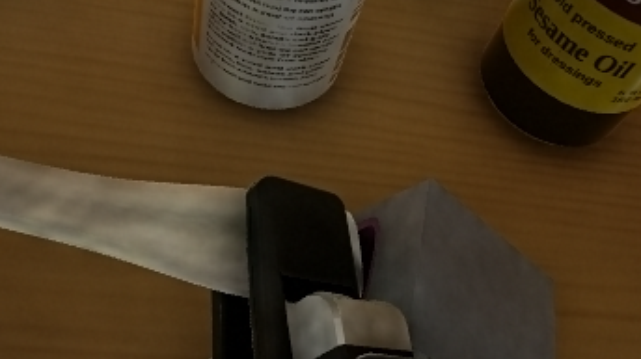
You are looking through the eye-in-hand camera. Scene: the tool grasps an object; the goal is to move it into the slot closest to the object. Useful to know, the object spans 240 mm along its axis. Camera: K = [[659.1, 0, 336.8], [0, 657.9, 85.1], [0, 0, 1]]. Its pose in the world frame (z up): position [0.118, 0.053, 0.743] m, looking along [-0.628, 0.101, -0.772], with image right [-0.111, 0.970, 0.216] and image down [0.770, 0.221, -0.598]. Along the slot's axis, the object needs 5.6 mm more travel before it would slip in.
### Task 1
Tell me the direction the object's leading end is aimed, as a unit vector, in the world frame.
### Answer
[-0.24, 0.87, -0.42]
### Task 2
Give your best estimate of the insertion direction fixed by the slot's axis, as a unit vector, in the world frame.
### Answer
[0.16, 0.86, -0.49]
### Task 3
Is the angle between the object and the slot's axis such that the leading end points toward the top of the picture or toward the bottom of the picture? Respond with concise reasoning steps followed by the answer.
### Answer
Leading end at (351, 259)
50 mm back along its center line: (132, 226)
If it were straight, that would be at (167, 125)
The difference has a component of 100.1 px toward the bottom of the picture
At about 5.65 px/mm, that's 100.1 / 5.65 = 17.7 mm
Its rear end leans asin(17.7 / 50) = 21° that way, so its leading end points toward the top of the picture
Answer: up
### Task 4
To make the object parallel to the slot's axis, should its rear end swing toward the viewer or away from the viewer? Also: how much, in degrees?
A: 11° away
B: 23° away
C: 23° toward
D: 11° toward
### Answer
A
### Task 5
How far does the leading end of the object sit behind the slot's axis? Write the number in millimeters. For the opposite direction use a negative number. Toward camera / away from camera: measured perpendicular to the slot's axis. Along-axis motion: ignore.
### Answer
-5.3
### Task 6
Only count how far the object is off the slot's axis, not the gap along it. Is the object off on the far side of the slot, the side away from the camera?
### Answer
No
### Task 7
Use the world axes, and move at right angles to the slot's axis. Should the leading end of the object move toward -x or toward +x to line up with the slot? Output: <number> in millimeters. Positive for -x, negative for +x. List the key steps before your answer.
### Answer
Move toward the bottom of the picture ≈ 1.2 mm, along [0.80, -0.40, -0.44]
Move away from the viewer ≈ 5.3 mm, along [-0.58, -0.32, -0.75]
x: 1.2 × 0.8 + 5.3 × -0.58 = -2.1 mm
Answer: 2.1
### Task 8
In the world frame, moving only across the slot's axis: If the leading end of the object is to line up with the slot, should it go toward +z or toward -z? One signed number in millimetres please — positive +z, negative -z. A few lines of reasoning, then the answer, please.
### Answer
Move toward the bottom of the picture ≈ 1.2 mm, along [0.80, -0.40, -0.44]
Move away from the viewer ≈ 5.3 mm, along [-0.58, -0.32, -0.75]
z: 1.2 × -0.44 + 5.3 × -0.75 = -4.5 mm
Answer: -4.5
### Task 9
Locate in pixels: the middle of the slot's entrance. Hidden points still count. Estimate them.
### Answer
(355, 269)
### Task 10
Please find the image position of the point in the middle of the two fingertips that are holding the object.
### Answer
(276, 207)
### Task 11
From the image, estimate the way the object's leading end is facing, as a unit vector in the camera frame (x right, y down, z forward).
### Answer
[0.78, 0.26, 0.56]
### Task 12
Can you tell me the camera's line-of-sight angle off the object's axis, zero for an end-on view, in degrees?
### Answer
51
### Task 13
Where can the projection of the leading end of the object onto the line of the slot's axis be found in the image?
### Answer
(338, 256)
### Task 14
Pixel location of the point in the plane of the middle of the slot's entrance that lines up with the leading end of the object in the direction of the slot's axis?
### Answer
(369, 272)
